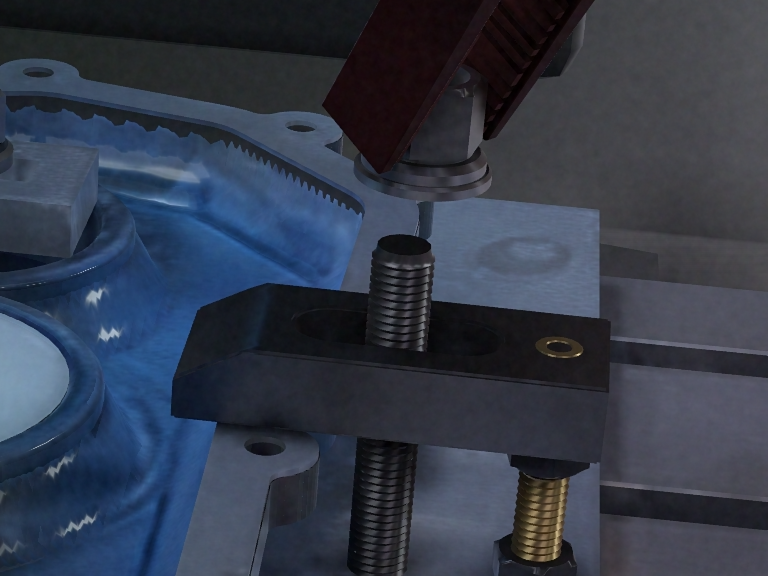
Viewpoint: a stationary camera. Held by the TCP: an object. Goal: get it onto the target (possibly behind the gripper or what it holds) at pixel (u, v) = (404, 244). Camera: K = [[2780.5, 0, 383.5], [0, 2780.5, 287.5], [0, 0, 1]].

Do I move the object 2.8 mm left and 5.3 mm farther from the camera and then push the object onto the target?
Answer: No. That move goes the wrong way. Move the object 2.8 mm left and 5.3 mm closer to the camera. Then guide it straight on.
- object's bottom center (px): (422, 175)
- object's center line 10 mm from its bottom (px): (426, 135)
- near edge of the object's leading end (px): (420, 200)
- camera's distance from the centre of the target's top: 64.4 cm
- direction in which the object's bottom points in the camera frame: [-0.08, 0.91, 0.40]
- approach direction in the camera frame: [-0.07, 0.91, 0.40]
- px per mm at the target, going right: 4.3
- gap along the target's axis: 15.5 mm
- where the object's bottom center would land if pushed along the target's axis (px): (417, 237)
